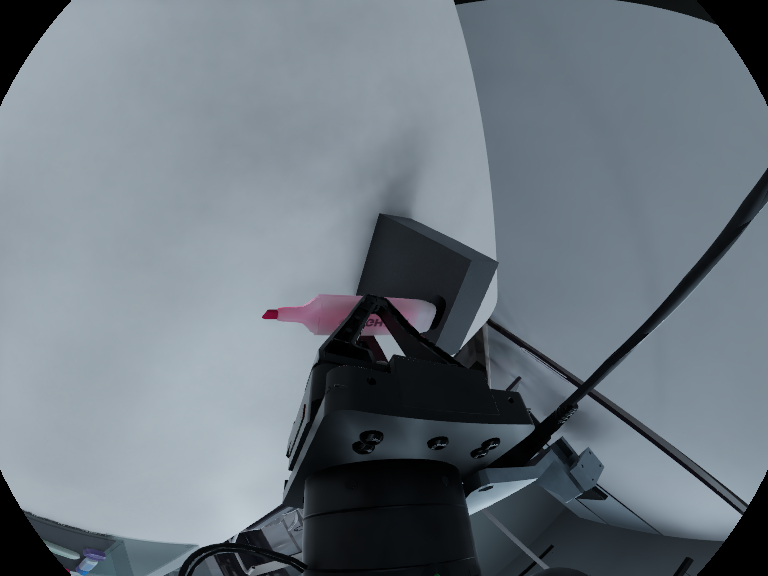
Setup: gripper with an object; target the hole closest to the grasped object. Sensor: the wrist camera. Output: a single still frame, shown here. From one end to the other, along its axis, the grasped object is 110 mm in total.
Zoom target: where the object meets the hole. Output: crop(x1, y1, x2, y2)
crop(270, 200, 470, 400)
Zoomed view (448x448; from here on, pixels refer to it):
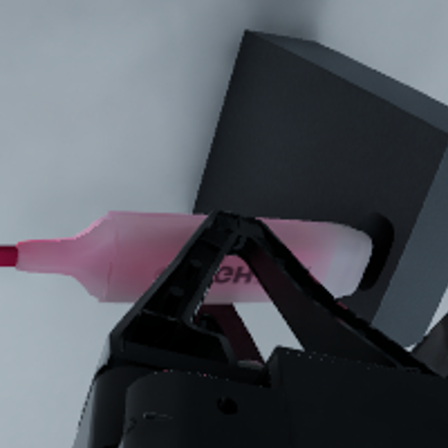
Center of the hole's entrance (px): (368, 251)
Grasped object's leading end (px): (356, 263)
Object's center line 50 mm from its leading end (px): (212, 261)
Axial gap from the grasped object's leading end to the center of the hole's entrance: 9.2 mm
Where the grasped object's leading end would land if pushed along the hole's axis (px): (374, 259)

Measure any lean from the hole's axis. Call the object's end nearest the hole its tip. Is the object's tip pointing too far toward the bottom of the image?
Yes

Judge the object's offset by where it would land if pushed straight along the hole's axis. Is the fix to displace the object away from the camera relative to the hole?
Yes

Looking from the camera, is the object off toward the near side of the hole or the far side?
Near side

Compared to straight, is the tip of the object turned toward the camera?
Yes

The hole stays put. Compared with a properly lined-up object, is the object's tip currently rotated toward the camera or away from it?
The tip is rotated 8° toward the camera.
